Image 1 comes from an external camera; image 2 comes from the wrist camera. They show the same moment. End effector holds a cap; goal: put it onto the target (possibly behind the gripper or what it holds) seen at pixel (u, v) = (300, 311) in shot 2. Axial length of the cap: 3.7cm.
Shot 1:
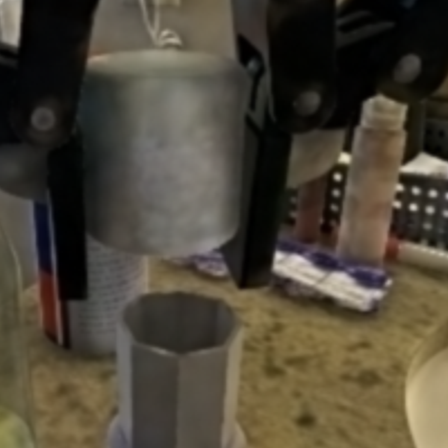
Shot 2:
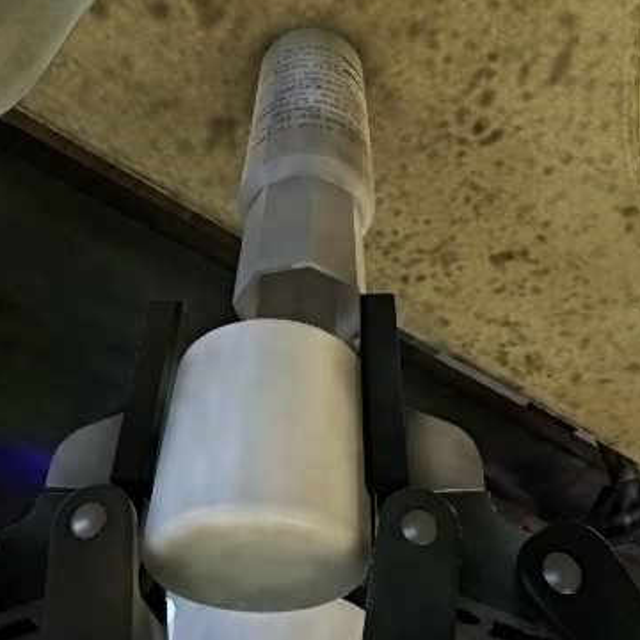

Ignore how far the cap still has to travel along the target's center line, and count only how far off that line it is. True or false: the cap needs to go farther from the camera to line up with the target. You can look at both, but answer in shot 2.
True
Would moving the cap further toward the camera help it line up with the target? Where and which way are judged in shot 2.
No
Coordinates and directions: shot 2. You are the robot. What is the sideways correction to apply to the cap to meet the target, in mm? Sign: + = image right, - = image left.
+4.8 mm
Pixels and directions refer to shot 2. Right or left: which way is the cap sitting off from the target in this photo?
left
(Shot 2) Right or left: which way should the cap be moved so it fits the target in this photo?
right
